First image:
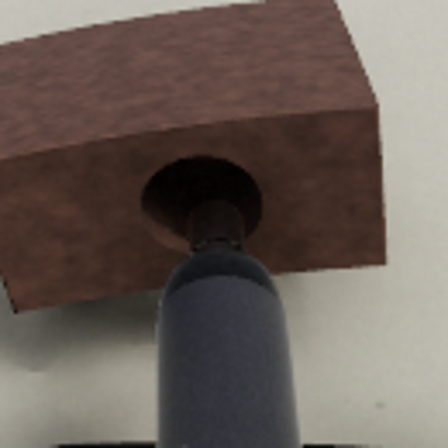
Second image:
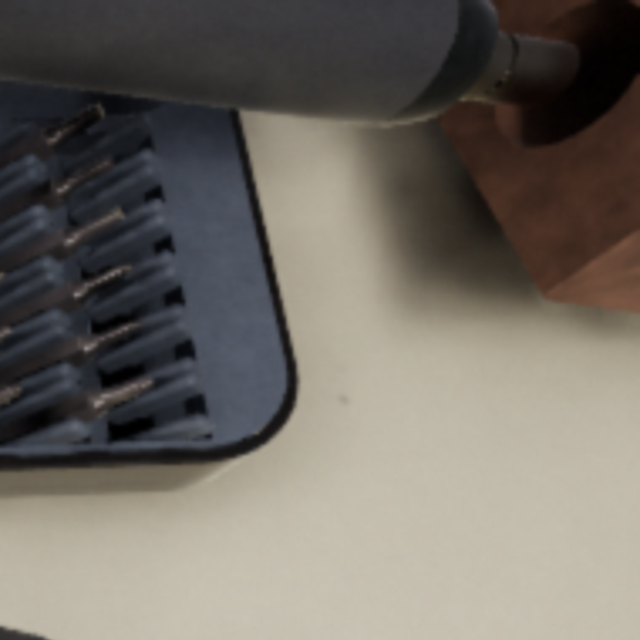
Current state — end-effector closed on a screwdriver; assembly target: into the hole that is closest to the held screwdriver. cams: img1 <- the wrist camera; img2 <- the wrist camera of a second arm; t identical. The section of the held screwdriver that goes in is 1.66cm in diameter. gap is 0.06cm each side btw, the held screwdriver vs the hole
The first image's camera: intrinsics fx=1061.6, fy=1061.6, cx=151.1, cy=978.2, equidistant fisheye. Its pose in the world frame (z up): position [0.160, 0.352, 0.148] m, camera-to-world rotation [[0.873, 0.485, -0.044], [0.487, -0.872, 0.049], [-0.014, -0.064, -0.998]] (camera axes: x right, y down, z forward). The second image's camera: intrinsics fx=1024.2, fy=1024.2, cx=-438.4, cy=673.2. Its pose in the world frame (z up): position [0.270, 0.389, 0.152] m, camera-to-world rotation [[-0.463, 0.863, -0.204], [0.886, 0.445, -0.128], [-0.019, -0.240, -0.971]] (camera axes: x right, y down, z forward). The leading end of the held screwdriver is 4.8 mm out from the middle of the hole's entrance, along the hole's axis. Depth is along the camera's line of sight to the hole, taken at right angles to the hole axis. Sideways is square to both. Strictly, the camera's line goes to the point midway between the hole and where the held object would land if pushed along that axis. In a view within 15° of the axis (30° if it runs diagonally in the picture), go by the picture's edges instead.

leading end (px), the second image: (550, 76)
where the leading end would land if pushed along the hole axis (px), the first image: (214, 202)

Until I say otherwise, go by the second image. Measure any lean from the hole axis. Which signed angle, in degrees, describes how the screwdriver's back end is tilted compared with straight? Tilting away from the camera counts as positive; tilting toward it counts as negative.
+2°

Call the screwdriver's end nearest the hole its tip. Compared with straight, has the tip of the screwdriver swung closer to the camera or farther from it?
closer
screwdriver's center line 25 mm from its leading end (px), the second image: (392, 53)
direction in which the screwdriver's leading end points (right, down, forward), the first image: [0.00, -0.97, 0.25]

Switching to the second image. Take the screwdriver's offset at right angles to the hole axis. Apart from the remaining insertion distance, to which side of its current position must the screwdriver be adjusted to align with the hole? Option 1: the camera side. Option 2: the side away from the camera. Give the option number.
2
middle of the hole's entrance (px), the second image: (567, 75)
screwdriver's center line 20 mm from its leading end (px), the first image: (220, 302)
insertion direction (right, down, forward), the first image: [-0.01, -0.95, 0.30]
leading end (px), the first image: (215, 219)

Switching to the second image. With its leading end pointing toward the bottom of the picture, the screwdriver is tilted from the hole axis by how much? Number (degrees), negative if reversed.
-2

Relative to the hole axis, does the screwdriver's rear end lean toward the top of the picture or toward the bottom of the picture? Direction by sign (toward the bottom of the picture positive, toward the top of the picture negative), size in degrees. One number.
2
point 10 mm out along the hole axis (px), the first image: (204, 241)
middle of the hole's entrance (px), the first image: (201, 206)
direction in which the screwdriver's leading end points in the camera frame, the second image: [0.98, 0.02, 0.17]
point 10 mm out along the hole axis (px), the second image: (511, 64)

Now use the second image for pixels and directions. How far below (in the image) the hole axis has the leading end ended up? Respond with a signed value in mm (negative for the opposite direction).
0.5
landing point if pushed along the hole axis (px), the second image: (577, 81)

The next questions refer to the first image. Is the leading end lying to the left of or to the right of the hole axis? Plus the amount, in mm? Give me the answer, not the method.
1.8 mm right
